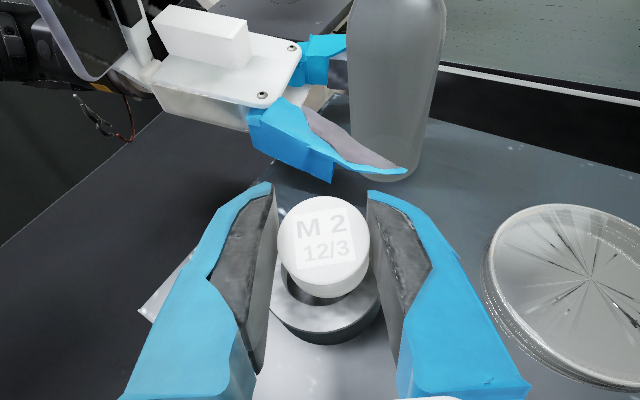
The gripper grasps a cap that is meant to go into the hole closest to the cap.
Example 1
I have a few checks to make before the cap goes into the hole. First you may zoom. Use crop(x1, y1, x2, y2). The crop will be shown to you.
crop(250, 200, 430, 380)
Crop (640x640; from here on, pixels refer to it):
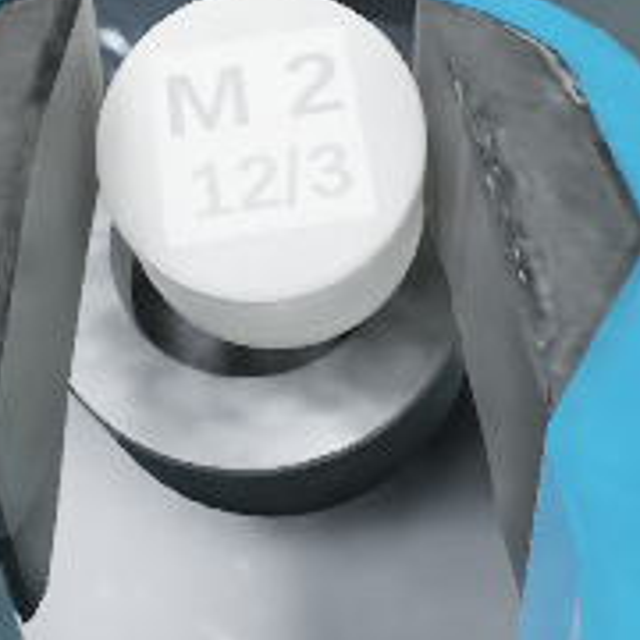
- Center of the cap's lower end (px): [275, 195]
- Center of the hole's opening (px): [250, 230]
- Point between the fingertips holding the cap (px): [260, 21]
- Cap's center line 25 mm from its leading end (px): [259, 136]
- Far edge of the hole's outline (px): [217, 110]
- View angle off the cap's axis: 17°
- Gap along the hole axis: 13.1 mm
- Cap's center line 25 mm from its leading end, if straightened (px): [254, 108]
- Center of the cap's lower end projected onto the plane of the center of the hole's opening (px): [285, 232]
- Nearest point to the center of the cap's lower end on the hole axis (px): [238, 193]

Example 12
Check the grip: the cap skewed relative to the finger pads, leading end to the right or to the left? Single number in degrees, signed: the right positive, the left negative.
+1

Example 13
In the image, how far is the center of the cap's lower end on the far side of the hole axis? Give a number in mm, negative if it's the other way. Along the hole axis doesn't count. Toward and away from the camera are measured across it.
-1.9

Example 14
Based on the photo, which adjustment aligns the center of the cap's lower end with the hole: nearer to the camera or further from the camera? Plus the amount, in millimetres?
Further, 1.9 mm

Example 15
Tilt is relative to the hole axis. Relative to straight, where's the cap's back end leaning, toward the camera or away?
It's leaning toward the camera.
